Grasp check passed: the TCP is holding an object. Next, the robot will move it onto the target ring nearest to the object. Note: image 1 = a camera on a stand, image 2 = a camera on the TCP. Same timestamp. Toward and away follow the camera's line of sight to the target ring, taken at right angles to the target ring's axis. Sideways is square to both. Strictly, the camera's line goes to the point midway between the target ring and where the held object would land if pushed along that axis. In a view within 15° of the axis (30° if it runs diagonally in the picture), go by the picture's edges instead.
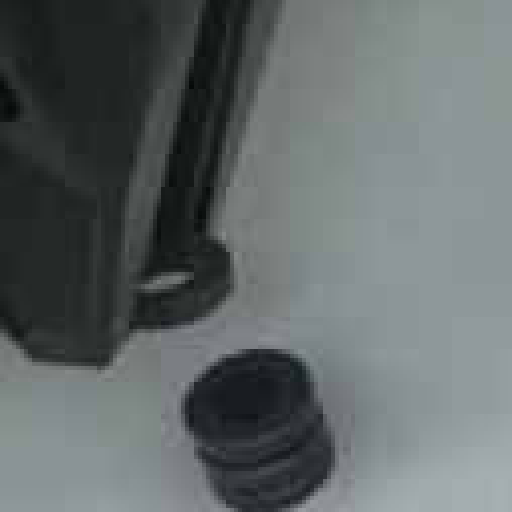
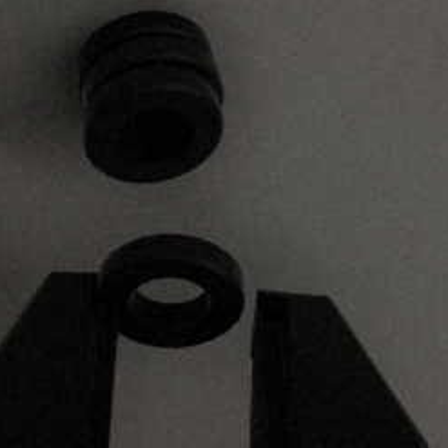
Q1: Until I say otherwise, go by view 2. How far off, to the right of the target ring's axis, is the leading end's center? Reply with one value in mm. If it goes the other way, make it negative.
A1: -1.1

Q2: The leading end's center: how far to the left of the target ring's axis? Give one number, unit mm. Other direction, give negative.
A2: 1.1

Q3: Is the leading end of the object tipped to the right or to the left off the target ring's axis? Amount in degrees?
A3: 11° right

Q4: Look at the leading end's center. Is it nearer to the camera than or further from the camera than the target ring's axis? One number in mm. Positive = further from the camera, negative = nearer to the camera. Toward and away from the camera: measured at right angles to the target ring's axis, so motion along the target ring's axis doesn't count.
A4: 3.1
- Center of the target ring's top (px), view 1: (247, 394)
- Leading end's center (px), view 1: (168, 293)
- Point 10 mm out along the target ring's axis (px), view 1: (208, 297)
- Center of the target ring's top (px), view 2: (154, 137)
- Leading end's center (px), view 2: (171, 279)
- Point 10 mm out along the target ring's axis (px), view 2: (181, 249)
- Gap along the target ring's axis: 9.6 mm
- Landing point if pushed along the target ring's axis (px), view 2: (146, 171)
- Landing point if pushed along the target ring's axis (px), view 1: (206, 386)

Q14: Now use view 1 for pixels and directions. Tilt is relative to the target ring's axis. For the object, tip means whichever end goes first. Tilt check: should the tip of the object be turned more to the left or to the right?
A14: right

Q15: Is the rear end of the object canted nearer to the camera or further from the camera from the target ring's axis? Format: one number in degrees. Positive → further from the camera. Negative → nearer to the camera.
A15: 10

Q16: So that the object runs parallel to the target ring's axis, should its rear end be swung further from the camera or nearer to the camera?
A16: Nearer

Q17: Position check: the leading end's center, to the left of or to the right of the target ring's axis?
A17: Left

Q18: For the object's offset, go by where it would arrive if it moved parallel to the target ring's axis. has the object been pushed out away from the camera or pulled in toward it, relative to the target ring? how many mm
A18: pushed out away from the camera, 2.3 mm

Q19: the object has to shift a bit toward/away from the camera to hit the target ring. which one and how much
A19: toward, 2.3 mm
